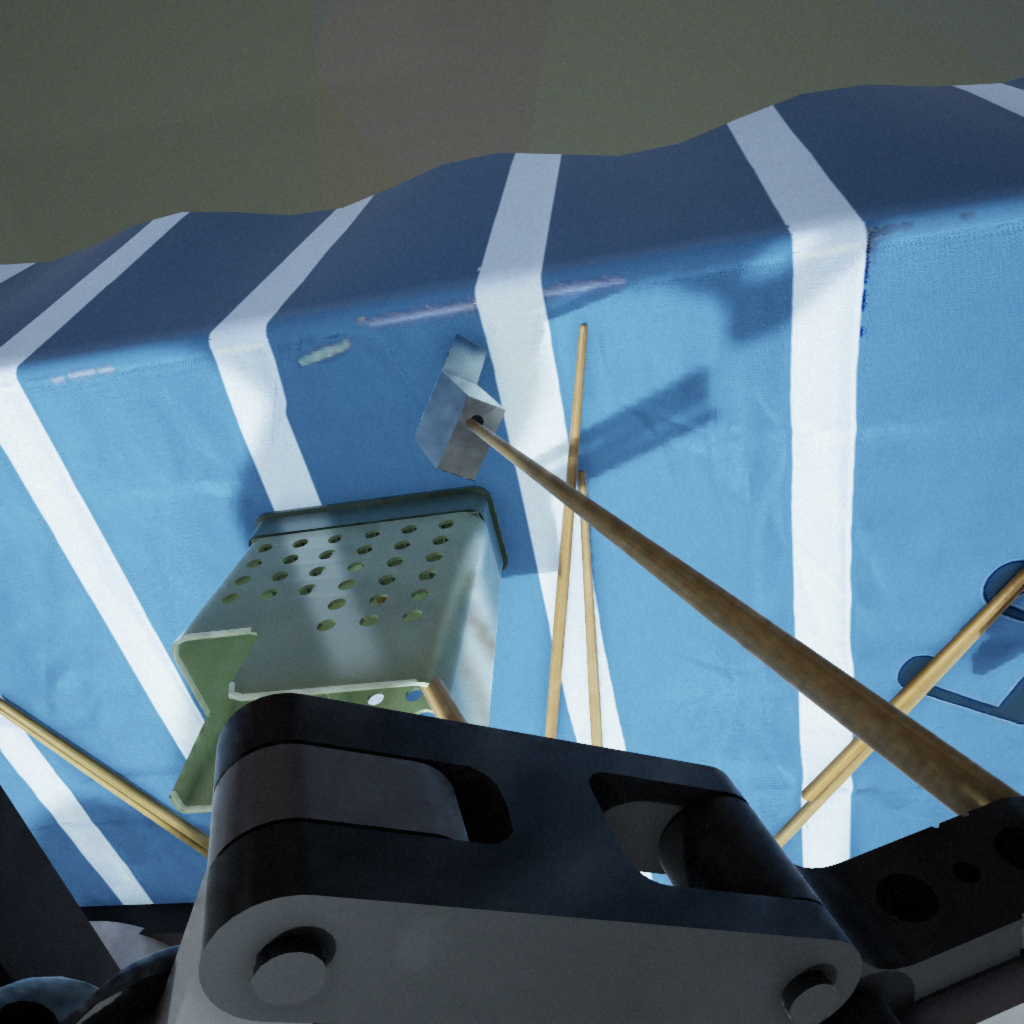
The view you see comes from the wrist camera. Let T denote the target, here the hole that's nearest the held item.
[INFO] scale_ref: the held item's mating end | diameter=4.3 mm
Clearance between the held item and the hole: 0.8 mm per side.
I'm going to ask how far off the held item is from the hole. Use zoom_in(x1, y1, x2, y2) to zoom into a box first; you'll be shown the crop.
zoom_in(420, 360, 520, 460)
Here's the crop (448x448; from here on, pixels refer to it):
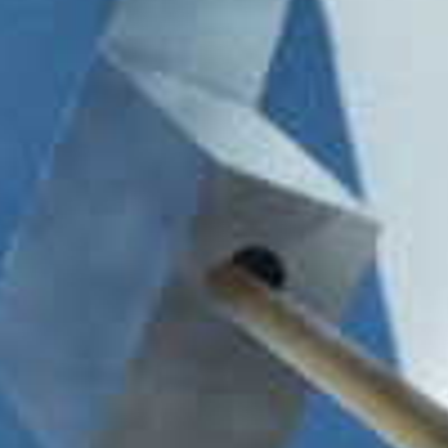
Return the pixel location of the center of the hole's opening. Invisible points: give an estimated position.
x=253, y=279
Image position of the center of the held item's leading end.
x=217, y=277
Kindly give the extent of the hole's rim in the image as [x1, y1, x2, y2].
[220, 246, 285, 311]
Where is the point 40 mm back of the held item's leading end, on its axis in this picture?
x=392, y=406
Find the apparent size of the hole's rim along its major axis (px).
68 px
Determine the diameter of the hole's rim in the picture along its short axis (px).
62 px
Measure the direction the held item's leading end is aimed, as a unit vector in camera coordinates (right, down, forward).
[-0.38, -0.34, 0.86]
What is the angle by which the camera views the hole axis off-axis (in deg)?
26°
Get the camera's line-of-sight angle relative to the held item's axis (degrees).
24°
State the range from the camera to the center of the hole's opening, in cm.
32.8 cm
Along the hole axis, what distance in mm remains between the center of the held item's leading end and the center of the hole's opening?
2 mm
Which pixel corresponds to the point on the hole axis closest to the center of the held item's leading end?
x=261, y=287
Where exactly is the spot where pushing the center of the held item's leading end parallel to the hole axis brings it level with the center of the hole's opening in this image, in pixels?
x=208, y=268
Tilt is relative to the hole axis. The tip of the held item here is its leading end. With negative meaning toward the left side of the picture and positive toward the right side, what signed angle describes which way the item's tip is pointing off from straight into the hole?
-2°
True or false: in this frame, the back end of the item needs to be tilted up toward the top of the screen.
False
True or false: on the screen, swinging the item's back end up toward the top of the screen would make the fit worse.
True
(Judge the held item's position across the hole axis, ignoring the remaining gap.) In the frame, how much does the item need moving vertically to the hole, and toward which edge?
1 mm, toward the bottom edge
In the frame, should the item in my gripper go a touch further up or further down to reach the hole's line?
down
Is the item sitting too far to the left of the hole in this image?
Yes
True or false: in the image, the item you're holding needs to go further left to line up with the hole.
False
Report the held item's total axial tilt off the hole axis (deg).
4°
